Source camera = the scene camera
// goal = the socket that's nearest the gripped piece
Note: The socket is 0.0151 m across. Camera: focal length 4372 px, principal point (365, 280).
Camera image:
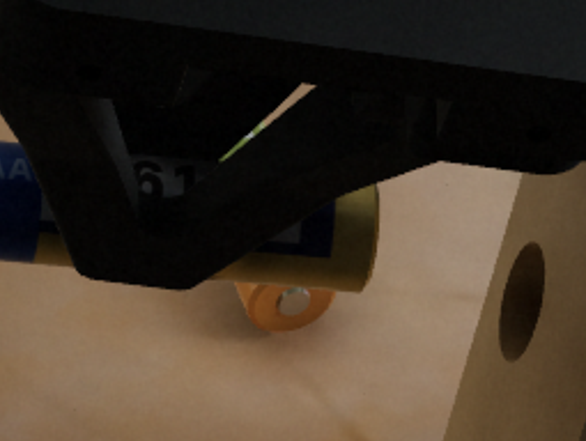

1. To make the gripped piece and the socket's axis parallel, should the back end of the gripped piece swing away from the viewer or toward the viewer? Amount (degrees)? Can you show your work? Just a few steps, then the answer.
If it were straight, the gripped piece would be seen about 73° from end-on
It's seen about 81° from end-on
Its back end leans 81 - 73 = 8° away from the viewer, so its leading end points toward the viewer
Final answer: Toward, 8°

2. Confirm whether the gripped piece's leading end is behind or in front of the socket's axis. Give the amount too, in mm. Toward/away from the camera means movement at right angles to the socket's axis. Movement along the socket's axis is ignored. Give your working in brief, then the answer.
Leading end at (374, 235), socket at (521, 302)
Gap along the axis ≈ 19.9 mm
Pushed straight in, it lands at (526, 266)
Its miss has a component of 2.5 px away from the viewer
Scale that way ≈ 2.62 px/mm
Offset = 2.5 / 2.62 = 1.0 mm
Final answer: Behind, 1.0 mm

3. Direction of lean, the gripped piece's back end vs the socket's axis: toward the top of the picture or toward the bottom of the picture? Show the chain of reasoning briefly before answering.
Leading end at (374, 235)
30 mm back along its center line: (129, 212)
If it were straight, that would be at (138, 186)
The difference has a component of 27.2 px toward the bottom of the picture
At about 8.33 px/mm, that's 27.2 / 8.33 = 3.3 mm
Its back end leans asin(3.3 / 30) = 6° that way, so its leading end points toward the top of the picture
Final answer: Down
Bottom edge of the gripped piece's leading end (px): (368, 294)
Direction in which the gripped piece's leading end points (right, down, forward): [0.98, 0.09, 0.16]
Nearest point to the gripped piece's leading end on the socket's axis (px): (369, 271)
